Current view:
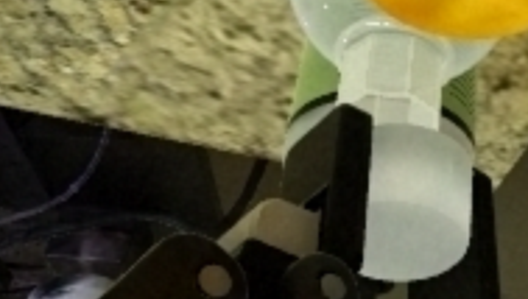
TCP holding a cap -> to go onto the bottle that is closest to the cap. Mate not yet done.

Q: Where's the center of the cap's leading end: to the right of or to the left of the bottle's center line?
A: Right
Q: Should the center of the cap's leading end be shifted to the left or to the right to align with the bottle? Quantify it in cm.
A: 0.40 cm left
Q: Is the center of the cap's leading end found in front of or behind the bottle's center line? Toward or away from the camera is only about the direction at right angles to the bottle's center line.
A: In front
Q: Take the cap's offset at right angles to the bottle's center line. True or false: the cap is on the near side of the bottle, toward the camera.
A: True
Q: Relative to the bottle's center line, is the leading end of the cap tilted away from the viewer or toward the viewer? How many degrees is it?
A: 5 deg away
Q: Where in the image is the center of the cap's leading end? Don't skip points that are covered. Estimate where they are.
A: [402, 168]
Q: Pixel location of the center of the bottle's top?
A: [388, 122]
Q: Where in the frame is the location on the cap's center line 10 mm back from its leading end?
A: [398, 208]
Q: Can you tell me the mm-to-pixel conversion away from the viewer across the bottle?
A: 2.7
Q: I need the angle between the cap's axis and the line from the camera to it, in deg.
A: 53
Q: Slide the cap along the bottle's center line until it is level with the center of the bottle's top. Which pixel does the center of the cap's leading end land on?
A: [407, 118]
